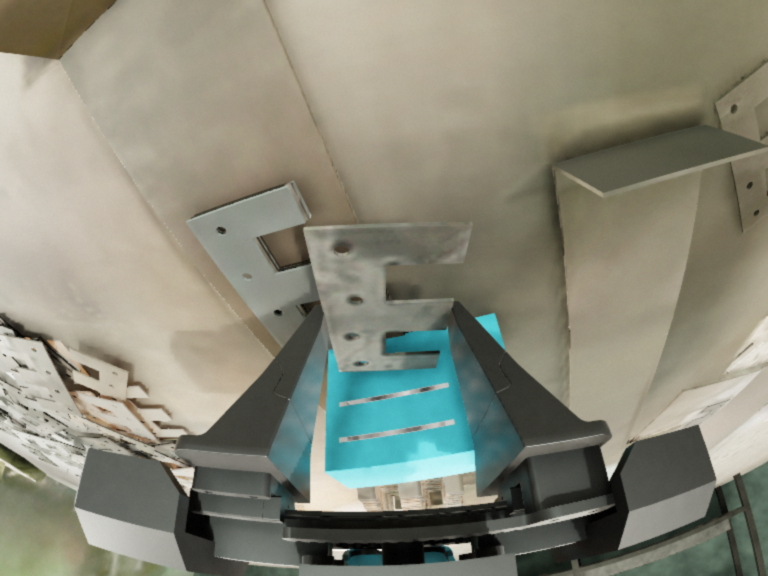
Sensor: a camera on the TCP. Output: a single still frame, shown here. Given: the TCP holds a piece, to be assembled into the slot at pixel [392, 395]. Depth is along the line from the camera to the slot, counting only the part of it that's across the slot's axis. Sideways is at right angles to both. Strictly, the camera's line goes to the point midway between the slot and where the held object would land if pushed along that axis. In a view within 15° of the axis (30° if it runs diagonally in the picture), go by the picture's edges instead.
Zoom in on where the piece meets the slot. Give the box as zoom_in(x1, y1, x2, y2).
zoom_in(130, 120, 470, 460)
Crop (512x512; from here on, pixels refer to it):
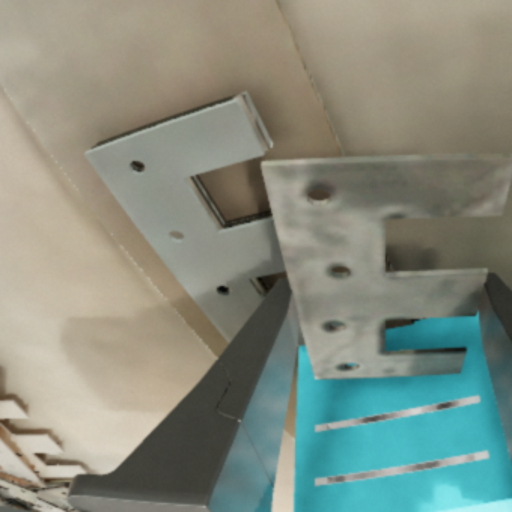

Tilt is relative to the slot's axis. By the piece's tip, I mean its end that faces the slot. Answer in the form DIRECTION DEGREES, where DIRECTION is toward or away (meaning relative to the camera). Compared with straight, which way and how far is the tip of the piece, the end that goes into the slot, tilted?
away 14

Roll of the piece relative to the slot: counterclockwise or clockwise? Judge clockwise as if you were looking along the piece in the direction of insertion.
Clockwise

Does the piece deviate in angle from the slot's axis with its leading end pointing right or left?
Left

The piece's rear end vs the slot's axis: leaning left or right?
Right

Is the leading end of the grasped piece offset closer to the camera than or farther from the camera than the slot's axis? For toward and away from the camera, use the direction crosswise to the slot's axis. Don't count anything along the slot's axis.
Farther

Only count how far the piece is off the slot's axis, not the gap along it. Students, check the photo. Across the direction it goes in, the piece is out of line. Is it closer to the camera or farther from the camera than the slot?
Farther
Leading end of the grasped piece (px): (387, 375)
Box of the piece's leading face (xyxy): [315, 369, 460, 379]
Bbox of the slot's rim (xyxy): [327, 398, 467, 429]
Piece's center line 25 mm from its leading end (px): (388, 342)
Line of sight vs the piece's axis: 23°
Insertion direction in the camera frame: [0.28, 0.65, 0.70]
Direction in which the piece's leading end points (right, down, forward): [0.00, 0.57, 0.82]
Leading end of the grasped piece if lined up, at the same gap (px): (386, 400)
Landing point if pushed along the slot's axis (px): (396, 391)
